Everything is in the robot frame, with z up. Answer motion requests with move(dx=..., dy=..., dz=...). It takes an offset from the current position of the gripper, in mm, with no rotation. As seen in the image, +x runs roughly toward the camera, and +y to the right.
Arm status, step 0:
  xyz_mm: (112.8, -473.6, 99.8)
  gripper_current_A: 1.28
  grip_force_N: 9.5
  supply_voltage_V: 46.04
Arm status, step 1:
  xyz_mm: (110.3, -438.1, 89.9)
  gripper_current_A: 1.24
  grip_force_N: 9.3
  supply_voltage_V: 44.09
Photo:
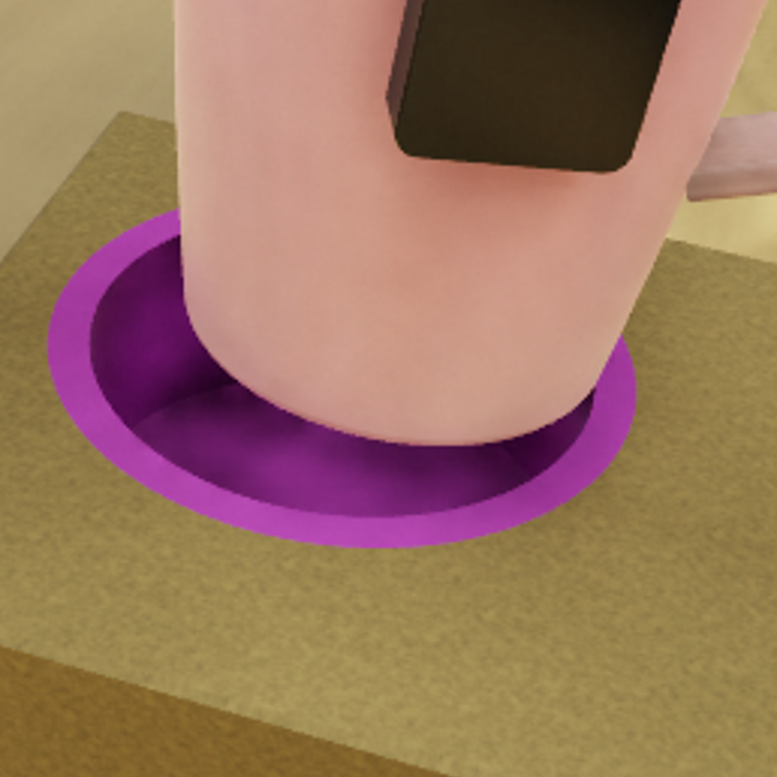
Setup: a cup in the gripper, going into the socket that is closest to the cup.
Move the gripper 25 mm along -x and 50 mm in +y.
move(dx=-25.0, dy=50.0, dz=0.0)

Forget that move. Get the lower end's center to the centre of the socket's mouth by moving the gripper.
move(dx=-2.9, dy=-4.9, dz=-5.6)

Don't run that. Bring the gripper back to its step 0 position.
move(dx=2.5, dy=-35.5, dz=9.9)
